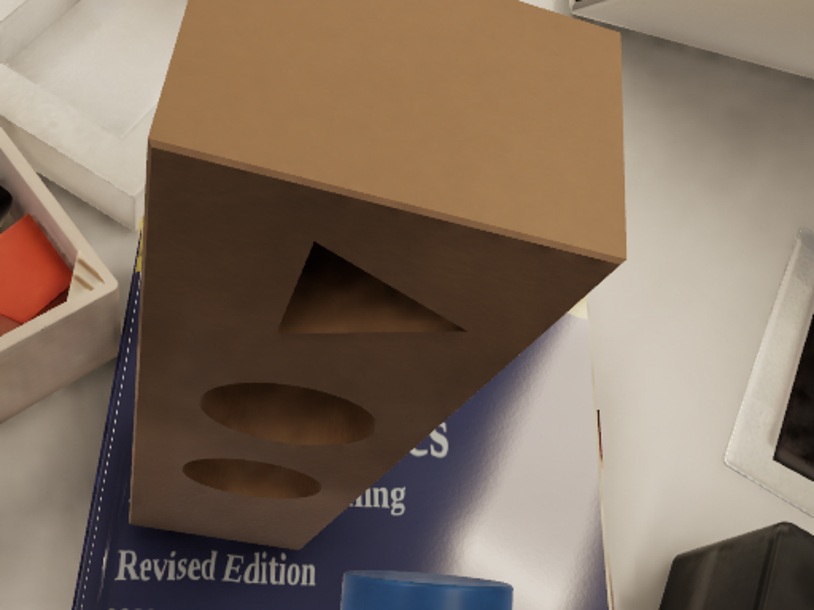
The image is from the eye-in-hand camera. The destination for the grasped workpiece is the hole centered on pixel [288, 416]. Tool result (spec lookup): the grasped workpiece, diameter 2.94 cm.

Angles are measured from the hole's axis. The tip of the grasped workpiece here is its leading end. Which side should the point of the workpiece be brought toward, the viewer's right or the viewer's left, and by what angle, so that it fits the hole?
The viewer's right, 2°
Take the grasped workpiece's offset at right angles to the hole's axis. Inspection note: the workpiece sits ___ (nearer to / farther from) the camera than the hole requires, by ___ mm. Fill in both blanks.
Nearer to, 5 mm
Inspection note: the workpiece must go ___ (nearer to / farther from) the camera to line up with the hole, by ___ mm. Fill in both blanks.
Farther from, 5 mm
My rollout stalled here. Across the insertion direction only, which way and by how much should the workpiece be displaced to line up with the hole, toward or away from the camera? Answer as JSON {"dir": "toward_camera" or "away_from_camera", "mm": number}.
{"dir": "away_from_camera", "mm": 5}
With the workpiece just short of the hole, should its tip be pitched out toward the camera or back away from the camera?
Back away from the camera
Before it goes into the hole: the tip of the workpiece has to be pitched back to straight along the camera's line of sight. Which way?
Away from the lens
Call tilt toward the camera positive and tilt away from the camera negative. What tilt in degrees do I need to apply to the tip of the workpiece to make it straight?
-13°
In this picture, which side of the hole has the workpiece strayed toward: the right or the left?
It has strayed toward the right.
